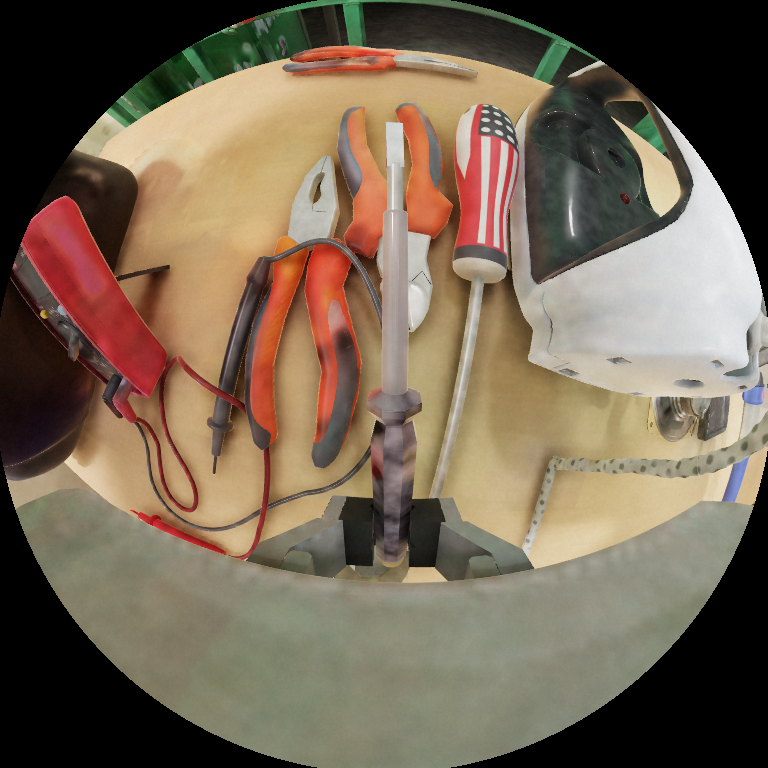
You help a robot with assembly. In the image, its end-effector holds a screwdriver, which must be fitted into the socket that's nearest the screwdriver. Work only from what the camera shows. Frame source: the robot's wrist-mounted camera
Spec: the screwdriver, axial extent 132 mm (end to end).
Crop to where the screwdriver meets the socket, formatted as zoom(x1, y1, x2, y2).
zoom(330, 460, 460, 590)
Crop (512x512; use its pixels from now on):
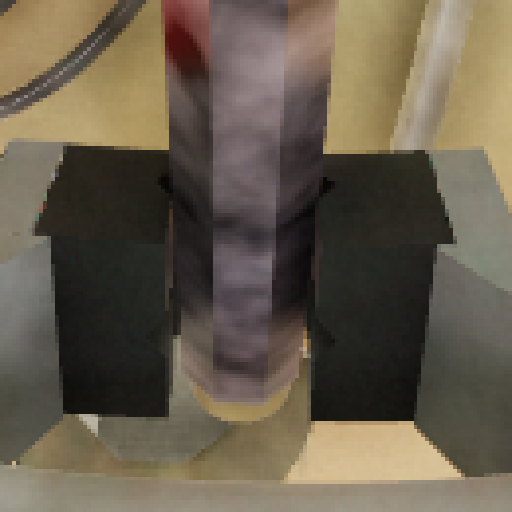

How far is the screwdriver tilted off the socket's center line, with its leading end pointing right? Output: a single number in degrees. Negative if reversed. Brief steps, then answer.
Leading end at [240, 384]
30 mm back along its center line: [245, 218]
If it were straight, that would be at [242, 235]
The difference has a component of 4.8 px right
At about 12.48 px/mm, that's 4.8 / 12.48 = 0.4 mm
Its tail end leans asin(0.4 / 30) = 1° that way, so its leading end points left
So: -1

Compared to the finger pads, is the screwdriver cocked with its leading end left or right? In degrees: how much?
0°

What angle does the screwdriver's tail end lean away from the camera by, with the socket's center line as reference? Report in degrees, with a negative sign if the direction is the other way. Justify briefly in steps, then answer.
If it were straight, the screwdriver would be seen about 24° from end-on
It's seen about 28° from end-on
Its tail end leans 28 - 24 = 4° away from the camera, so its leading end points towards the camera
So: 4

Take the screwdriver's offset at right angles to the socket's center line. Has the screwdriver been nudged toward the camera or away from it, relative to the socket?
Toward it

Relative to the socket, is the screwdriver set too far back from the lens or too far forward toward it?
Too far forward toward the lens, 1.4 mm.

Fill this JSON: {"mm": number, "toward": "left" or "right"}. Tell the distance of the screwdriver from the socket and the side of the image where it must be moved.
{"mm": 8.6, "toward": "left"}

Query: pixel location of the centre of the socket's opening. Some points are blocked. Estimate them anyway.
[157, 394]

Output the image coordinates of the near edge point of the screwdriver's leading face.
[245, 426]

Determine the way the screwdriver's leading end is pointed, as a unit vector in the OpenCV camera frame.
[0.01, 0.90, 0.43]

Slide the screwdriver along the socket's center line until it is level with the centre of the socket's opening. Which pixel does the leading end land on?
[240, 401]
